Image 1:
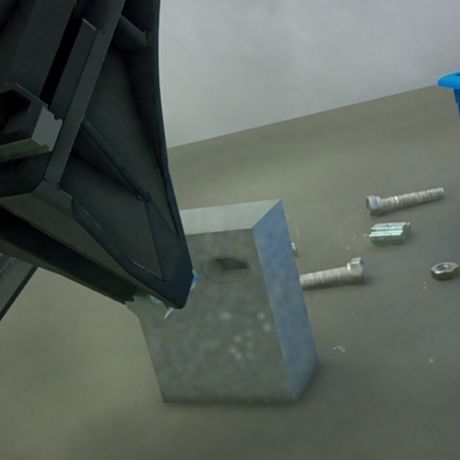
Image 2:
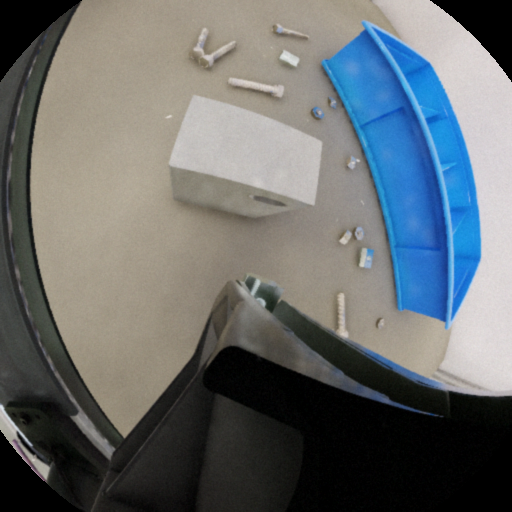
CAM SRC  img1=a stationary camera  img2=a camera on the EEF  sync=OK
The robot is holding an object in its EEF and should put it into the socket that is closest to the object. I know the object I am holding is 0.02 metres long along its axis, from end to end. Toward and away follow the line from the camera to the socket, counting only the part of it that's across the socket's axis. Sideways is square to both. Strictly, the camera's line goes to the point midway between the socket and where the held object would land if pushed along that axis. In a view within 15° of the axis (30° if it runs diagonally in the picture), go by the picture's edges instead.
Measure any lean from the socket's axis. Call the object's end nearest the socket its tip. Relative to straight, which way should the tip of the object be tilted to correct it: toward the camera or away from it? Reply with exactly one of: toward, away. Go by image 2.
away
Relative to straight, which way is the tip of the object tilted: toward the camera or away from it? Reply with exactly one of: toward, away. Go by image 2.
toward
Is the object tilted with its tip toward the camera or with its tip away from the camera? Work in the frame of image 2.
It's tilted 5° with its tip toward the camera.
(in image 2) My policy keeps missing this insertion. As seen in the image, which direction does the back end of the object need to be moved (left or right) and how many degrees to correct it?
Right, 15 degrees
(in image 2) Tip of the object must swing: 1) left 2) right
1
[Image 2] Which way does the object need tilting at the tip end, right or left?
Left
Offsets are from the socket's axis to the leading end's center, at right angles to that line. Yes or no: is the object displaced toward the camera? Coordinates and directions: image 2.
Yes
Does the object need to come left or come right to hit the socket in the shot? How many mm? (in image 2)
Left, 5.2 mm
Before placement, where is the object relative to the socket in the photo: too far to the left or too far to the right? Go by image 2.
It's too far to the right.
